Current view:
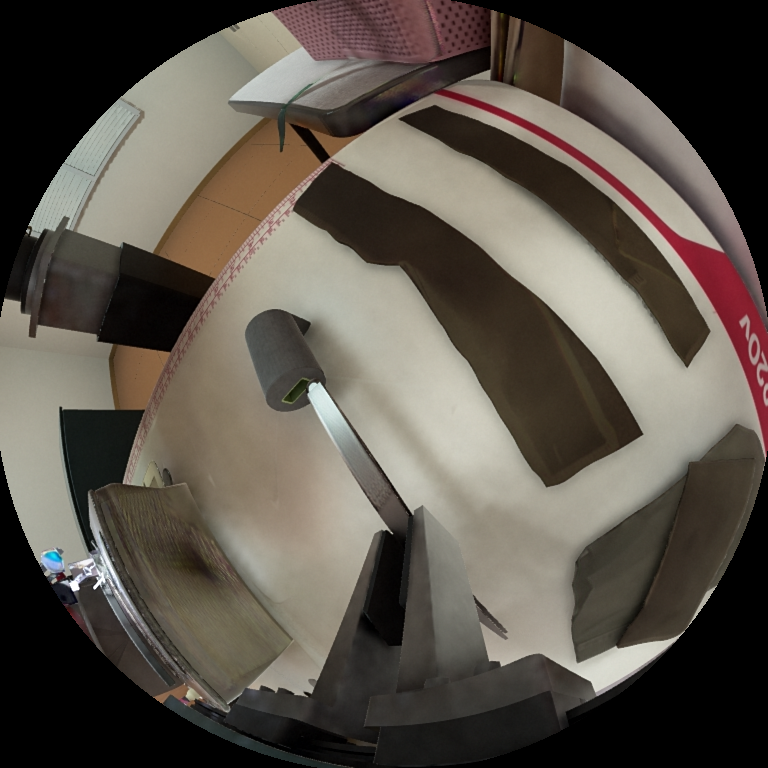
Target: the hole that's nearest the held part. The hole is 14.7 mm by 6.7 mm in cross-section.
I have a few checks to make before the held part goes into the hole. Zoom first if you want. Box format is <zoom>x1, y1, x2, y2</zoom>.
<zoom>250, 320, 380, 450</zoom>
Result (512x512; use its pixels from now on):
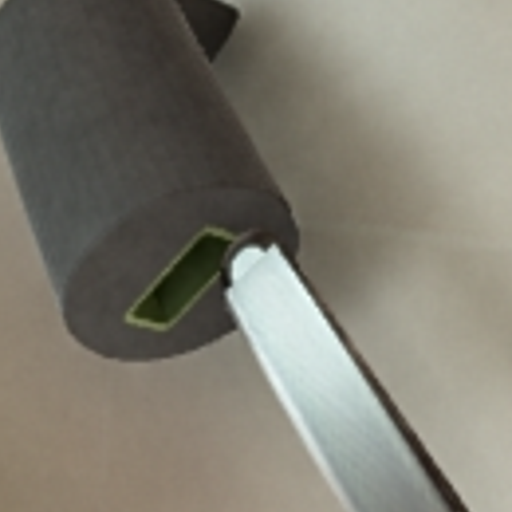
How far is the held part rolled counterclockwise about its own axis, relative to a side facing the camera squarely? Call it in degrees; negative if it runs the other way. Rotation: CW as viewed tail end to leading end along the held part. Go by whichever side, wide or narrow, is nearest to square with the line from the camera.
25
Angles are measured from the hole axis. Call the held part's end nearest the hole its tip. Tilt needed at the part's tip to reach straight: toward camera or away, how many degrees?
Away, 8°
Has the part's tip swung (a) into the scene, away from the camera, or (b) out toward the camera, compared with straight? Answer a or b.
b
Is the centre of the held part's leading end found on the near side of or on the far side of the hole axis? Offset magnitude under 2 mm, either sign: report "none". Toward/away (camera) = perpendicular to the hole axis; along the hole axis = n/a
Near side
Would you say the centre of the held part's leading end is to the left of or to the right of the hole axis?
Right
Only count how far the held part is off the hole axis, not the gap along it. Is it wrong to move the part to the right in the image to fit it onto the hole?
Yes
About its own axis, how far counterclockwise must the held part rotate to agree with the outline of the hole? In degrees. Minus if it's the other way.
2
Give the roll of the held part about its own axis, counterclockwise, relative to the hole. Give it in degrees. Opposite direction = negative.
-2
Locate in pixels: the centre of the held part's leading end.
(235, 239)
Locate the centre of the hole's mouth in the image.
(185, 280)
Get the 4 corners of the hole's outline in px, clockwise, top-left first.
(204, 231), (244, 245), (168, 325), (127, 316)
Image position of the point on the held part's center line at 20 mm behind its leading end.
(324, 382)
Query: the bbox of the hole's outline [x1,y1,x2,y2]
[127, 231, 244, 325]
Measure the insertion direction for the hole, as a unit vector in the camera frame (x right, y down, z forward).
[-0.52, -0.72, 0.46]
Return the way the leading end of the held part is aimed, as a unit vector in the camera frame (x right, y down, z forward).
[-0.57, -0.76, 0.32]
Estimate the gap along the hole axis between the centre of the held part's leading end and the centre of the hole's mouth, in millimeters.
1.3
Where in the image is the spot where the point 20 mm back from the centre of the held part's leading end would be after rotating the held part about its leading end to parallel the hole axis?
(309, 378)
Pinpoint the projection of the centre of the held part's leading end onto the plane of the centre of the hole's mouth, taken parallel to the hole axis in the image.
(230, 231)
